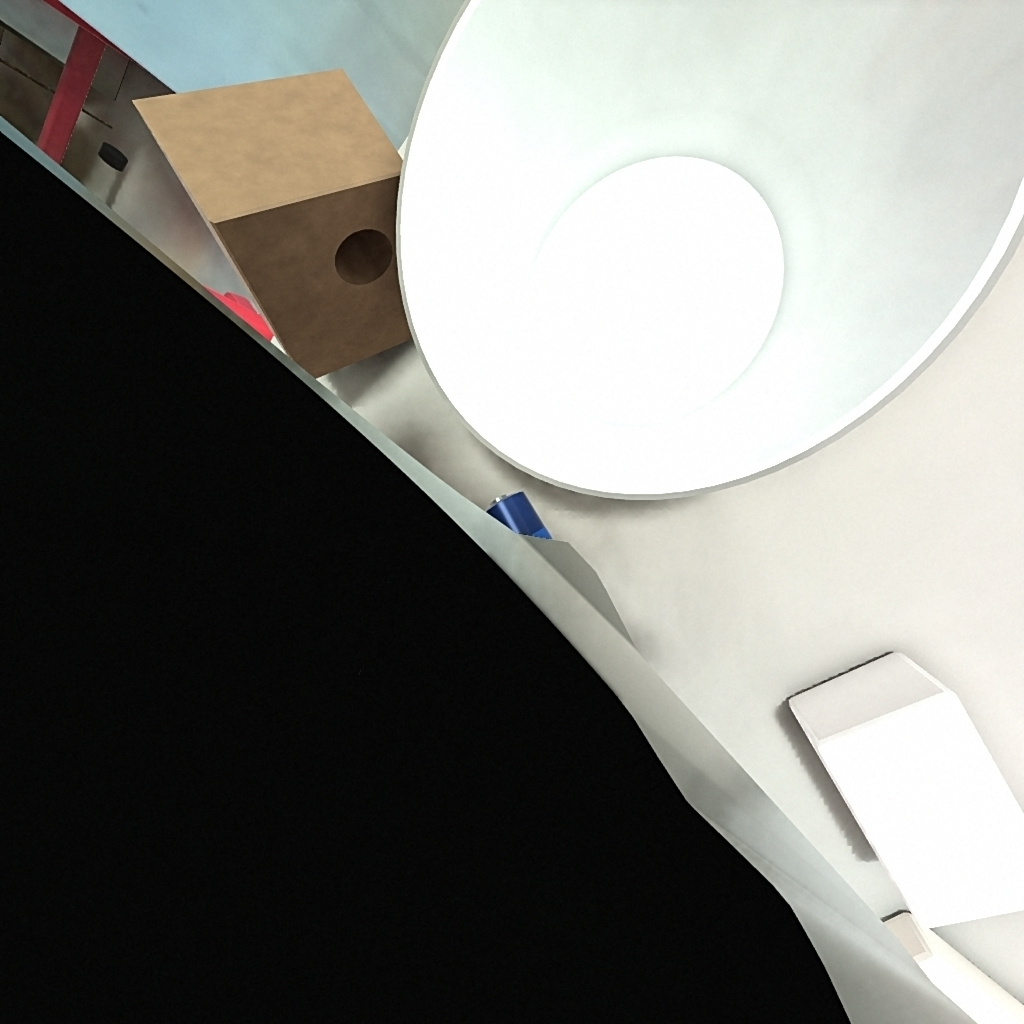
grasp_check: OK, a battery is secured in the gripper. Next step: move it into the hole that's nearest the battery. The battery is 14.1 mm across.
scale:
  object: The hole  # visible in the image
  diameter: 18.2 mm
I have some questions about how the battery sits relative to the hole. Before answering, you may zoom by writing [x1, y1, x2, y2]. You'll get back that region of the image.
[230, 110, 690, 570]
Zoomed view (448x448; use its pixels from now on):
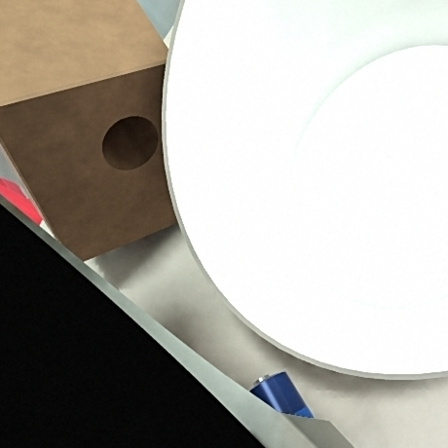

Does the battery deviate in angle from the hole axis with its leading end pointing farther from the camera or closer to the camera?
Farther

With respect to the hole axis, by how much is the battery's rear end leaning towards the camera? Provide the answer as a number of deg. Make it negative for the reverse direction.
5

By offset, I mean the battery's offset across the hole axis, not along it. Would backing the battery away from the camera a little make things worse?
No

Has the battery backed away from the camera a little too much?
No

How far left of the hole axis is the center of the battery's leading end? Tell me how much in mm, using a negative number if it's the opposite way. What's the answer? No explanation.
5.7

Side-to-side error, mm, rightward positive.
-5.7 mm
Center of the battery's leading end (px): (260, 379)
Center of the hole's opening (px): (131, 144)
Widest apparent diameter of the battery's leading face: 42 px
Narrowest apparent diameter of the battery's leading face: 7 px
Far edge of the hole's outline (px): (143, 164)
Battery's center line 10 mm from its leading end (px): (279, 409)
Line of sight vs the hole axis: 50 degrees
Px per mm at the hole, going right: 3.3
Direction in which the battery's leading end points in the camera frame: [-0.52, -0.84, 0.12]
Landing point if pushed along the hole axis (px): (104, 139)
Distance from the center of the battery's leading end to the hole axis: 8.7 mm
